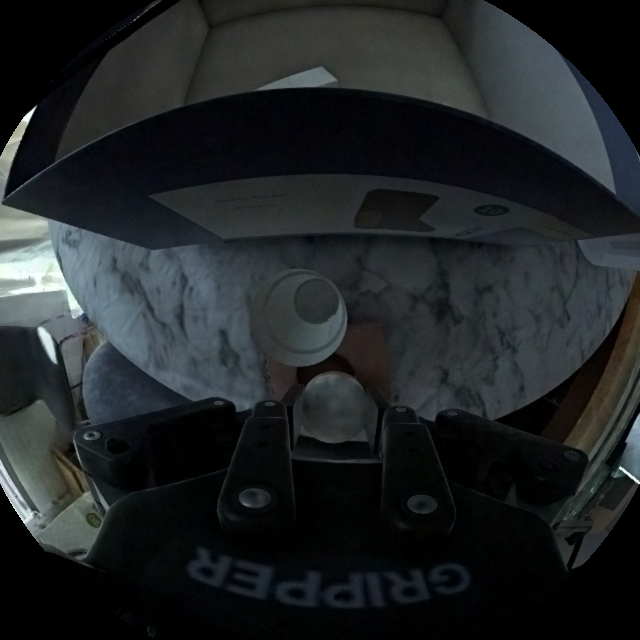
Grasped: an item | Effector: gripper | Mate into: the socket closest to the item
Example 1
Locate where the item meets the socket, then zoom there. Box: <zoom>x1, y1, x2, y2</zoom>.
<zoom>270, 340, 400, 470</zoom>
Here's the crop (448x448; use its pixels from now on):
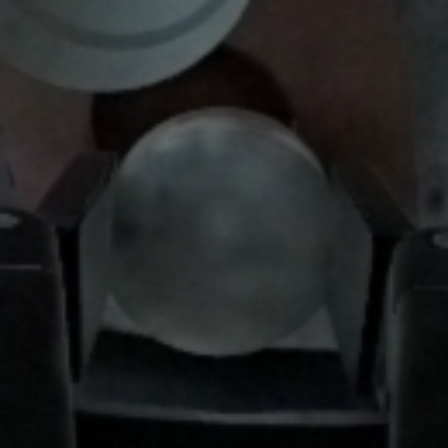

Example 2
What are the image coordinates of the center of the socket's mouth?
x=188, y=140

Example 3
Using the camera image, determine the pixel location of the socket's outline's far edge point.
x=182, y=233

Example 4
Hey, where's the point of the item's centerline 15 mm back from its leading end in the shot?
x=219, y=247

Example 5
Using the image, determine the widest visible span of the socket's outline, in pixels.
214 px

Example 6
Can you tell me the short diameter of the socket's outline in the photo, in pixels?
195 px

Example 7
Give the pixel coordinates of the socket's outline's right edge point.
x=295, y=146

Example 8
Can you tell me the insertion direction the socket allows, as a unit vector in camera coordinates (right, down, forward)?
[0.07, -0.15, 0.99]

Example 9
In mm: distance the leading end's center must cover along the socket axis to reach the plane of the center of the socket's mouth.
12 mm

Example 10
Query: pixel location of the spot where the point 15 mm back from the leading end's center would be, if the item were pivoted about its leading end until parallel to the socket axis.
x=219, y=260

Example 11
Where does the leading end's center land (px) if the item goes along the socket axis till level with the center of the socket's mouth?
x=221, y=185

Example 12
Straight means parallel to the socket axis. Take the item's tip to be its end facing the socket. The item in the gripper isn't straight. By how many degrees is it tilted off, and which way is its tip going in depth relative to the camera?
8°, tip away from the camera

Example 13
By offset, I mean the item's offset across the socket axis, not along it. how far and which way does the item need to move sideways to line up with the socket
6 mm left

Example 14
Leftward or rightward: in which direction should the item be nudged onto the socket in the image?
Leftward

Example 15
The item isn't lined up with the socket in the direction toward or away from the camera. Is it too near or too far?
Too far

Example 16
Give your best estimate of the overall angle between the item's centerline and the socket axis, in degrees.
8°
